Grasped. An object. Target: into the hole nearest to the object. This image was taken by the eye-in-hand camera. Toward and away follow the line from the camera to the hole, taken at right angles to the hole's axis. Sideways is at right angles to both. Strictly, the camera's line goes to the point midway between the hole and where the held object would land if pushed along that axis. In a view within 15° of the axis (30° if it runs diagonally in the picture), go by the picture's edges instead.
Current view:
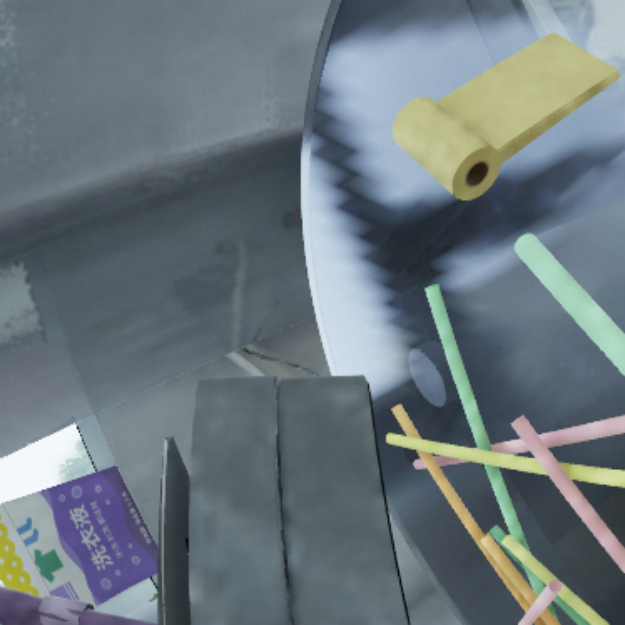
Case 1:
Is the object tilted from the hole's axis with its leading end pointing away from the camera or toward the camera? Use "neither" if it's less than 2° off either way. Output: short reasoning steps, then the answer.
If it were straight, the object would be seen about 59° from end-on
It's seen about 53° from end-on
Its tail end leans 59 - 53 = 6° toward the camera, so its leading end points away from the camera
Final answer: away

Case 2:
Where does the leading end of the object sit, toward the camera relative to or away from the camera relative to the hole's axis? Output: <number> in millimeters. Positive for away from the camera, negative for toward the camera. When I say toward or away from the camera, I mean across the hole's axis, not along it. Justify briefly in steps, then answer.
Leading end at (524, 243), hole at (477, 174)
Gap along the axis ≈ 17.9 mm
Pushed straight in, it lands at (479, 203)
Its miss has a component of 20.8 px away from the camera
Scale that way ≈ 2.38 px/mm
Offset = 20.8 / 2.38 = 8.7 mm
Final answer: 8.7

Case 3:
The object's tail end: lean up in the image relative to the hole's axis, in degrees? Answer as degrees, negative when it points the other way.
-6

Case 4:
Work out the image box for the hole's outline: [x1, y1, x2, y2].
[466, 162, 487, 185]

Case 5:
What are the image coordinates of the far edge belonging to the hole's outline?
(483, 179)

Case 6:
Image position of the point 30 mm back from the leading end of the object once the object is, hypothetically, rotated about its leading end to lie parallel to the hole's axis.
(613, 319)

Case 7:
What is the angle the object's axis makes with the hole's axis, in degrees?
9°
